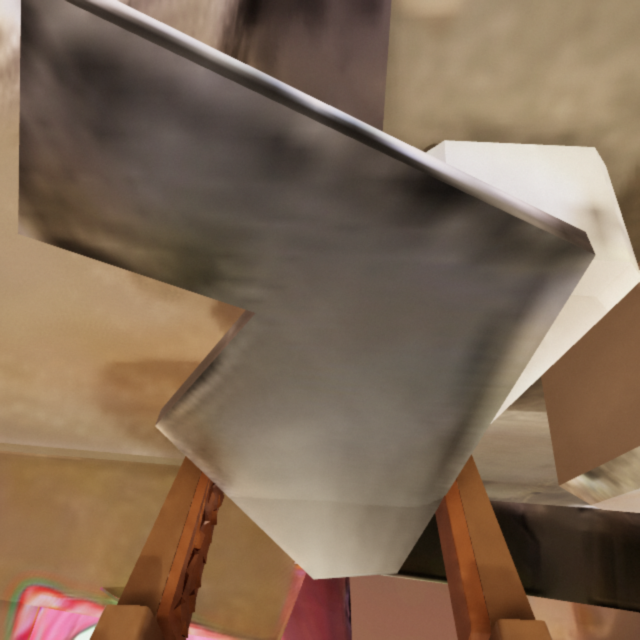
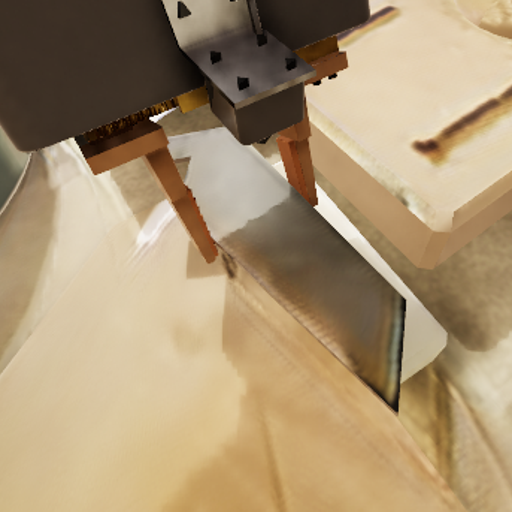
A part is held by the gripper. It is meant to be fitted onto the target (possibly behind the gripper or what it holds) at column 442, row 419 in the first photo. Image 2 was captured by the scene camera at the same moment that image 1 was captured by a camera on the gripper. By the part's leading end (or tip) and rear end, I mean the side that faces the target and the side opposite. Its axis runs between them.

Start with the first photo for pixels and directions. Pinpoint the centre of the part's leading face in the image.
(317, 494)
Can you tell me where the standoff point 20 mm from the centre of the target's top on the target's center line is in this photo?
(445, 493)
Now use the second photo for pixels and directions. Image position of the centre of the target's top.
(334, 245)
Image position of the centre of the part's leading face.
(259, 228)
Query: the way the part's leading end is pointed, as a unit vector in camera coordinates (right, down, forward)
[0.13, 0.63, 0.77]
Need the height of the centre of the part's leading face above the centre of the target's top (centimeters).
2.54 cm
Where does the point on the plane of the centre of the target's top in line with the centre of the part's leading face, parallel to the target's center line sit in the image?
(265, 255)
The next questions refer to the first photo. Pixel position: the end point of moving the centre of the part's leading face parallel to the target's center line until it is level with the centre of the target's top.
(327, 391)
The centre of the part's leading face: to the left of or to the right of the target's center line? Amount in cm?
Left, 3.14 cm
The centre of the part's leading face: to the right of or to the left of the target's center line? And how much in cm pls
Left, 3.14 cm
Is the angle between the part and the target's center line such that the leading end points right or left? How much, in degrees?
Left, 1 deg
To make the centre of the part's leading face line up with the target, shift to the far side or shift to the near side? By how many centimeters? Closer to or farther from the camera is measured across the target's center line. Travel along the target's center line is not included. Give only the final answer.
Far side, 1.82 cm
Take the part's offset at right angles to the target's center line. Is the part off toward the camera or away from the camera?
toward the camera
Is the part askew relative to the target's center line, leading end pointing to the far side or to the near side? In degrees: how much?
Far side, 9 deg
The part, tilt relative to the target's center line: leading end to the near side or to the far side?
Far side
